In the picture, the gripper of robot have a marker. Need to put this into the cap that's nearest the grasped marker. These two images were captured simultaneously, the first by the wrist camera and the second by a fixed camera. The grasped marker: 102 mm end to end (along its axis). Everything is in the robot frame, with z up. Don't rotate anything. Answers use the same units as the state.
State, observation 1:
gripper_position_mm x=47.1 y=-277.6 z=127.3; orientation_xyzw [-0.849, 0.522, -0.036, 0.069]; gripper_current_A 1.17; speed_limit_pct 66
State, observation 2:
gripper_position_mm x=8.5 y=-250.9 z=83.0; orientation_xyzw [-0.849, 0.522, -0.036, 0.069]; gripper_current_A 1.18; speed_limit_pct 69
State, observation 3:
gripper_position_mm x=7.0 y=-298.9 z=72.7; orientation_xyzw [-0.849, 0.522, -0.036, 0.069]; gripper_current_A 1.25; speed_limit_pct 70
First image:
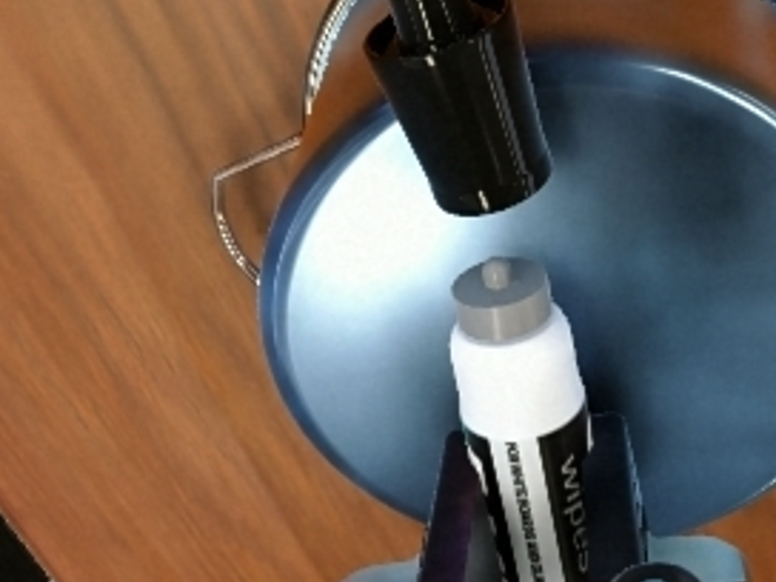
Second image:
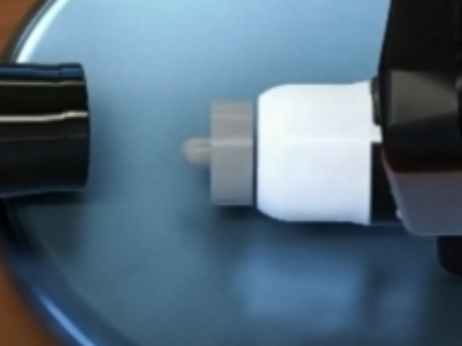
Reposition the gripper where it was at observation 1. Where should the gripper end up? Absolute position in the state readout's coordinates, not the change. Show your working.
Now at x=7.0 y=-298.9 z=72.7
Move by x=40.1 y=21.3 z=54.6
x: 7.0 + 40.1 = 47.1
y: -298.9 + 21.3 = -277.6
z: 72.7 + 54.6 = 127.3
Answer: x=47.1 y=-277.6 z=127.3

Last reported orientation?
[-0.849, 0.522, -0.036, 0.069]
